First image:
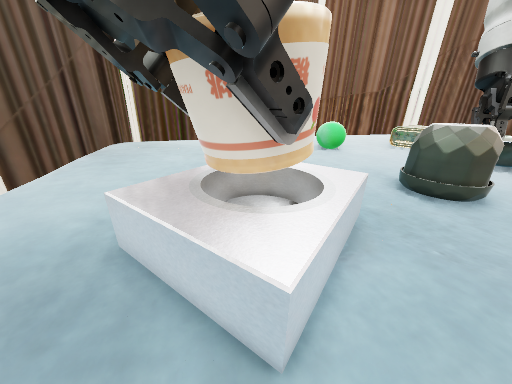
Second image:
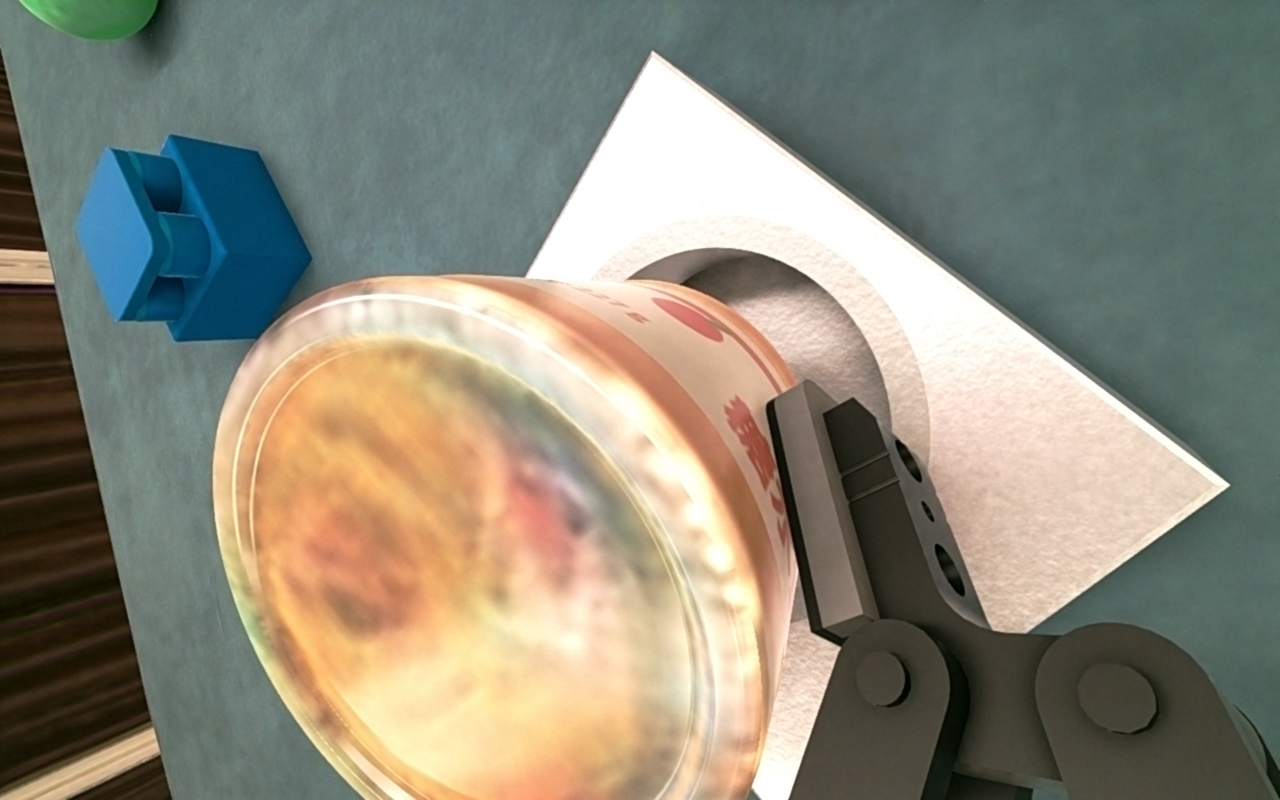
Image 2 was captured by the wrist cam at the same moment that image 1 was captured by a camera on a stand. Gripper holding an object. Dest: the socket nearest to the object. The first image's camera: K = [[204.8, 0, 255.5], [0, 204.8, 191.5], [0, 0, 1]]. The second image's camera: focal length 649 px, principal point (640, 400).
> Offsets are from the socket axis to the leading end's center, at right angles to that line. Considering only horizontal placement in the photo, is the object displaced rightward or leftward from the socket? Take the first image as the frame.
It's displaced leftward.
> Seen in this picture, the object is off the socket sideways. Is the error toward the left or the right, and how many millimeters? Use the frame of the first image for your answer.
Toward the left, 2.7 mm
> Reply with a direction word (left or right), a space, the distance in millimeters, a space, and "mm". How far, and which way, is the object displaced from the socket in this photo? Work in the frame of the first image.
left 2.7 mm
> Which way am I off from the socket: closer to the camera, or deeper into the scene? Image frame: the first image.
Deeper into the scene.
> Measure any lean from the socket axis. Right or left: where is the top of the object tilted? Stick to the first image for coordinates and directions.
left
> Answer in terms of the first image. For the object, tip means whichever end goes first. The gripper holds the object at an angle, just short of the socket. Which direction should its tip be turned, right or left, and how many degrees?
Left, 7 degrees
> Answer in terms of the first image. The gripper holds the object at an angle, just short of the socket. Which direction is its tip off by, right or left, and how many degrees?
Right, 7 degrees
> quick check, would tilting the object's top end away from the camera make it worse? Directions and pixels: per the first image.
no
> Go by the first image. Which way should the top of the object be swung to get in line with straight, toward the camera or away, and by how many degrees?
Away from the camera, 7°
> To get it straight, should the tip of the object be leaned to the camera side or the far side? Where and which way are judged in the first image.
Lean it 7° to the camera side.
